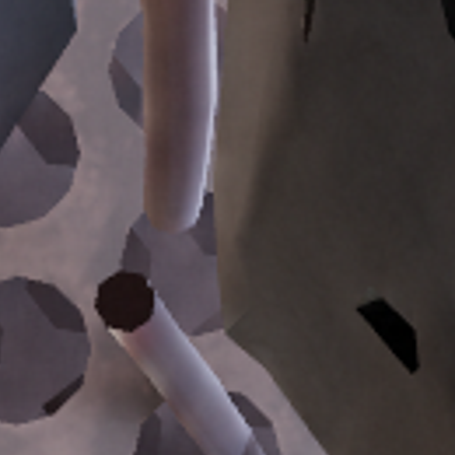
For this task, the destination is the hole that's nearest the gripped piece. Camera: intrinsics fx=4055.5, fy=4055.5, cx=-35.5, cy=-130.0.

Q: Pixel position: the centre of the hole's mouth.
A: [194, 262]

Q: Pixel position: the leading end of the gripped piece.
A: [173, 205]

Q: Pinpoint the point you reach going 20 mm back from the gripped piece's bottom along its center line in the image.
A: [161, 120]

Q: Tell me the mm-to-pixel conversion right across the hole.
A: 18.3

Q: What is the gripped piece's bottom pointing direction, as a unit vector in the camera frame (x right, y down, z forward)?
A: [0.07, 0.27, 0.96]

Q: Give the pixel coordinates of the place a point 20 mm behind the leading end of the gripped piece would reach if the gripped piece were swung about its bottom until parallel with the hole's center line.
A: [132, 128]

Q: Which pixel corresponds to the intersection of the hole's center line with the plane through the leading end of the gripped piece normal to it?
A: [161, 200]

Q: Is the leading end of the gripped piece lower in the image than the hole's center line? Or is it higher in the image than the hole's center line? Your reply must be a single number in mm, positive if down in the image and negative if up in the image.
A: 0.3

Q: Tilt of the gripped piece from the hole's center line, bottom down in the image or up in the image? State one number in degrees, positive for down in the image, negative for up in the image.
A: 1

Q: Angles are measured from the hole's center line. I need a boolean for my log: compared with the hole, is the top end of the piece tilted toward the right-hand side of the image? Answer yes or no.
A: yes

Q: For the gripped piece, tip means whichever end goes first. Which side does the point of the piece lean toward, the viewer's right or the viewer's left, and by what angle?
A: The viewer's left, 4°

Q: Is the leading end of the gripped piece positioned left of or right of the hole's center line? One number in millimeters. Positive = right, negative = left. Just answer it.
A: 0.6

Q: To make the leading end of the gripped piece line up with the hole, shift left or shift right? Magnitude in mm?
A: left, 0.6 mm
